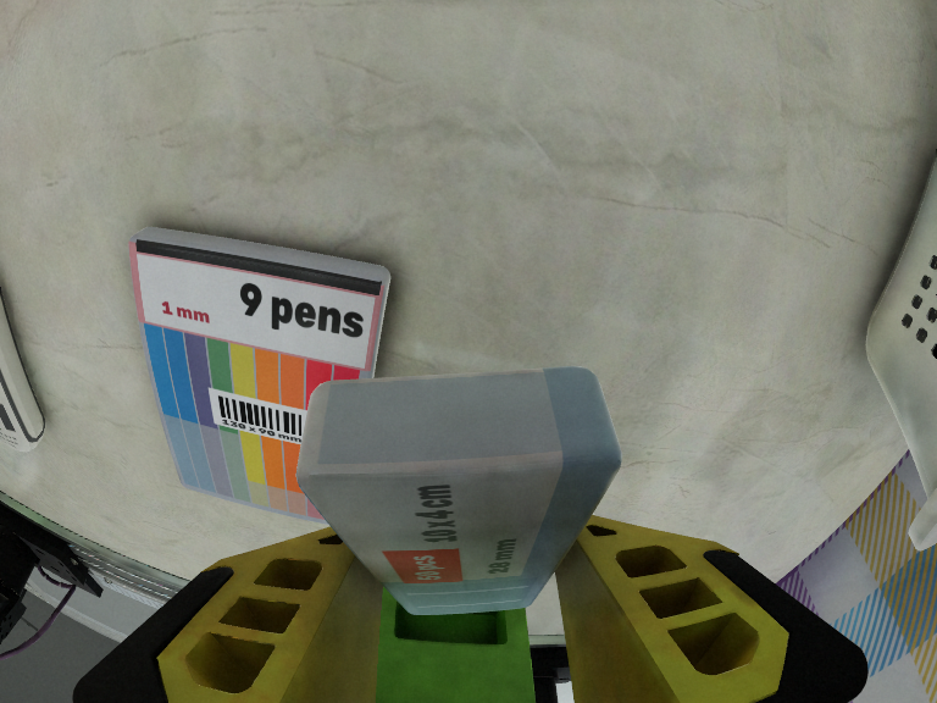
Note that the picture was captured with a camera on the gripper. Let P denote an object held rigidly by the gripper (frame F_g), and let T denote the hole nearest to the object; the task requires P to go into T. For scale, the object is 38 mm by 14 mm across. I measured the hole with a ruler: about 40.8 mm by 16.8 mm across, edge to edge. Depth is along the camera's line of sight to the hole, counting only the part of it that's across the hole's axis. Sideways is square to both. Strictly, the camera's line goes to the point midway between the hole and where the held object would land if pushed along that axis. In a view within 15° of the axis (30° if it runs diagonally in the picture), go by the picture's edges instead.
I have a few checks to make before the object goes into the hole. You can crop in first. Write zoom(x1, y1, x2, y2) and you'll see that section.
zoom(260, 123, 840, 703)
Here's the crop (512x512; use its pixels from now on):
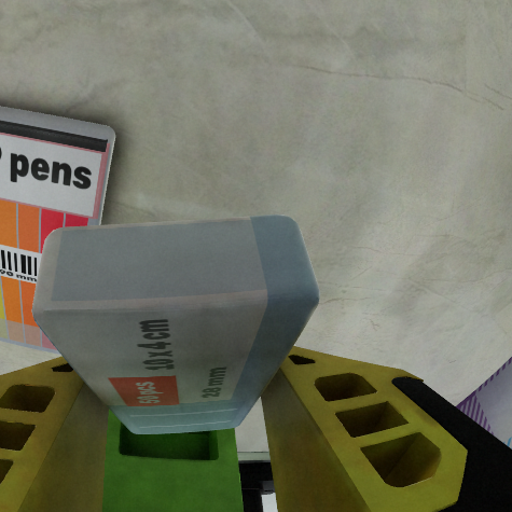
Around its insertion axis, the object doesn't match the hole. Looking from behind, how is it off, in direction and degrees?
Counter-clockwise by 4°
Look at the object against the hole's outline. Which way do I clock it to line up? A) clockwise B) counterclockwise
A
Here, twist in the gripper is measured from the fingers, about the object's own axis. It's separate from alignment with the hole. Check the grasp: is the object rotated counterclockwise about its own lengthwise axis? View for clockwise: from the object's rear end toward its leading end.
yes
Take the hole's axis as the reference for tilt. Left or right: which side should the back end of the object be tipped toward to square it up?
Right
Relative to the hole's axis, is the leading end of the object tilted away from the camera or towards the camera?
away
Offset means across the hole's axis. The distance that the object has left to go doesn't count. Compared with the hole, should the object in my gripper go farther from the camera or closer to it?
It should go closer to the camera.
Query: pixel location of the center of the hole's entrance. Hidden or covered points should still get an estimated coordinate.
[169, 440]
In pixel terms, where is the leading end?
[184, 414]
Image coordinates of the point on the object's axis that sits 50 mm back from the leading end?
[181, 375]
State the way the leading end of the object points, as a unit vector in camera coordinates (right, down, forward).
[0.02, 0.69, 0.73]
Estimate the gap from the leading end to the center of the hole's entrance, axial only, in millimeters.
24.8 mm
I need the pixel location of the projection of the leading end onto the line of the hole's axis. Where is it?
[184, 417]
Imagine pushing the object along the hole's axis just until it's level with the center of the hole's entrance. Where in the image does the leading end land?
[170, 437]
